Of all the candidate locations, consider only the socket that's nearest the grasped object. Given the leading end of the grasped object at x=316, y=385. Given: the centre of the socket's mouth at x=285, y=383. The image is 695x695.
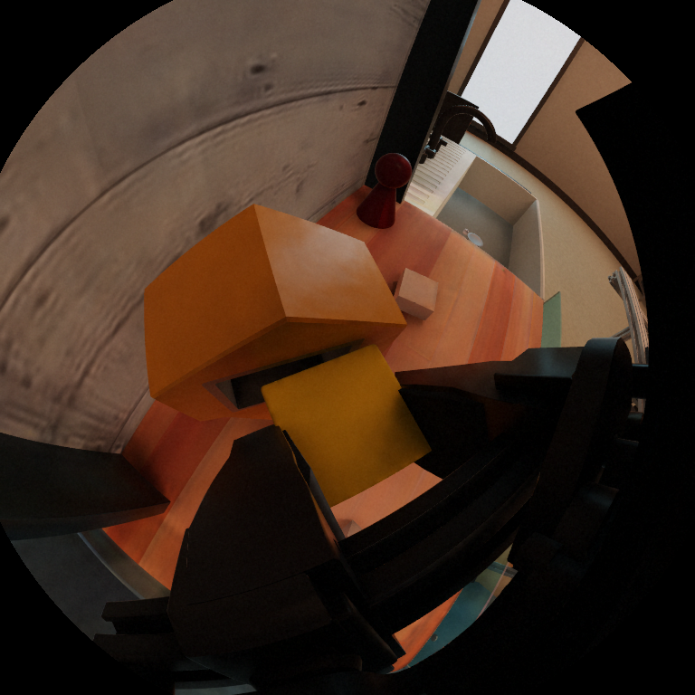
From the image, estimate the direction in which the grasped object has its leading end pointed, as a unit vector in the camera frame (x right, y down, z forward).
[-0.45, -0.81, 0.37]
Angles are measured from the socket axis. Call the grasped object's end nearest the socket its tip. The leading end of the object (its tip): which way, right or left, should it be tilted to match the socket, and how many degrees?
Right, 5°
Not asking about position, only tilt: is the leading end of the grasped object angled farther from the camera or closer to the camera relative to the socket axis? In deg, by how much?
6° farther
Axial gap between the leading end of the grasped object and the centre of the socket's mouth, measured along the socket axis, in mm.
4.3 mm
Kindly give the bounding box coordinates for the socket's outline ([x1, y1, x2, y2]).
[214, 344, 353, 409]
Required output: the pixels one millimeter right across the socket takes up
3.5
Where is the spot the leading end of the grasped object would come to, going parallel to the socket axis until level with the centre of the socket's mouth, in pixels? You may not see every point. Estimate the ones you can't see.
x=311, y=371
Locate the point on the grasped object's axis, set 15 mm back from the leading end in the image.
x=341, y=434
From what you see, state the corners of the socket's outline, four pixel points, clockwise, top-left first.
x=214, y=383, x=353, y=344, x=330, y=381, x=238, y=409
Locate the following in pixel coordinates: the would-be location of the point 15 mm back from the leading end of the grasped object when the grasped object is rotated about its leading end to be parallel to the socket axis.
x=336, y=437
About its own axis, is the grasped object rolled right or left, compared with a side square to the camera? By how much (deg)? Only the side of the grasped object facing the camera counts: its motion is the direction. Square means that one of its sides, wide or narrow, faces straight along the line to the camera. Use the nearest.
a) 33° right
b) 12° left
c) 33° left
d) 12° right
d
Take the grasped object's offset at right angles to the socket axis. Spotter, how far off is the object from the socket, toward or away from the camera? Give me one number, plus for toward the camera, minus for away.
+3.0 mm
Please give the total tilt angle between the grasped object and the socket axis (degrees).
8
